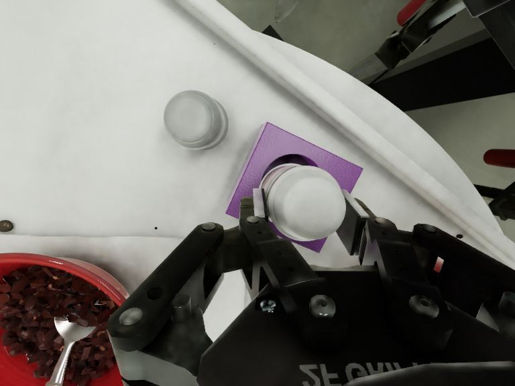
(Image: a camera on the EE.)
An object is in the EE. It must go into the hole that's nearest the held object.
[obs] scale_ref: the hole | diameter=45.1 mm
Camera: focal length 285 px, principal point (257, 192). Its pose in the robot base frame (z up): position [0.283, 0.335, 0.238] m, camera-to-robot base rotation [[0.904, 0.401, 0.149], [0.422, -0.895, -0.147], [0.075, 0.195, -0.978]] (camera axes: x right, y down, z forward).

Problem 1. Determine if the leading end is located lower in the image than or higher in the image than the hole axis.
Lower
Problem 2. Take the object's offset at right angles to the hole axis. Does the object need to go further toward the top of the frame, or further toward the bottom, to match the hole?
Further toward the top
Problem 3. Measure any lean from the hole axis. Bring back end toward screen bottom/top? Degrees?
Toward screen bottom, 7°
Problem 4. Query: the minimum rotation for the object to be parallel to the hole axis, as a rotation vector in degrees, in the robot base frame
[6, 4, 0]
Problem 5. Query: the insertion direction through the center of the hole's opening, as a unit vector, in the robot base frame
[0.00, 0.00, -1.00]
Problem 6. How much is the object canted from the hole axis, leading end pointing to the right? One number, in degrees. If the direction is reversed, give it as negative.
1
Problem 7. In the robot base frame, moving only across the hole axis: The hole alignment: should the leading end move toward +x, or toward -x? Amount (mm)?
1 mm +x
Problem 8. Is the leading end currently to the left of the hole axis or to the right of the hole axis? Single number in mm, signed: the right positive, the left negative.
-3
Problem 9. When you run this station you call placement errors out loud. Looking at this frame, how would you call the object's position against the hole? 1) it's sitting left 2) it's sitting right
1
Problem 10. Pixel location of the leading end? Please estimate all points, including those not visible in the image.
(289, 195)
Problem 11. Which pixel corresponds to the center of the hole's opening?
(292, 185)
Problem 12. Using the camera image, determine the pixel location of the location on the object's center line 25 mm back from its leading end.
(296, 199)
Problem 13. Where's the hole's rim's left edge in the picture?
(260, 186)
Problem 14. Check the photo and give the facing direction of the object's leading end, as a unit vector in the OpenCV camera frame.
[-0.05, -0.08, 1.00]
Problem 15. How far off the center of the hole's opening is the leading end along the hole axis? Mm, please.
Unclear at this size: probably 0 to 17 mm. A closer look would settle it.
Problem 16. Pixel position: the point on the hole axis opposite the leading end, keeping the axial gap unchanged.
(294, 187)
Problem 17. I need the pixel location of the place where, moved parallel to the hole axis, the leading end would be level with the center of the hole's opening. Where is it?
(287, 193)
